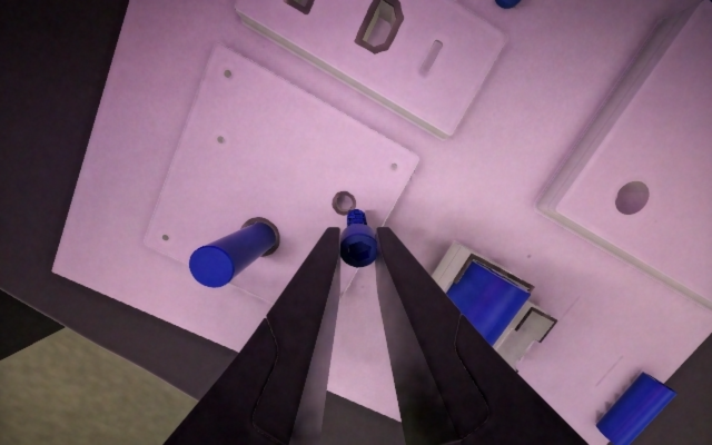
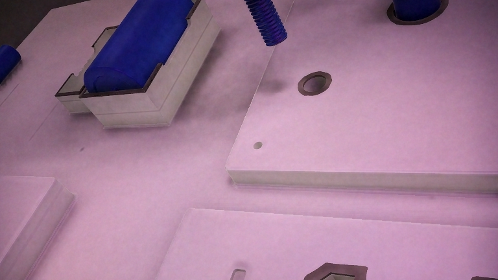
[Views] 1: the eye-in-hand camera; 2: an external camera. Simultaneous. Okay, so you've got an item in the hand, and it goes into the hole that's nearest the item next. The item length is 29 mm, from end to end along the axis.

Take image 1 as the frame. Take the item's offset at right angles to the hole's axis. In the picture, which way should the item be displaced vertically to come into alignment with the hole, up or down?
Up
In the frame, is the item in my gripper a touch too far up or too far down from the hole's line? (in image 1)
down
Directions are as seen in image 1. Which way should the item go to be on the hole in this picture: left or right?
left
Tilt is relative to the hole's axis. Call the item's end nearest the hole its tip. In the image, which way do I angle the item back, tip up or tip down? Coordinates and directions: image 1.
Tip down
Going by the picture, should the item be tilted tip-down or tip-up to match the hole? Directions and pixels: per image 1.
tip-down
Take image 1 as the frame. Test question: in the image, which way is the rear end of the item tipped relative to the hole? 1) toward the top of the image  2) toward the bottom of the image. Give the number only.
2
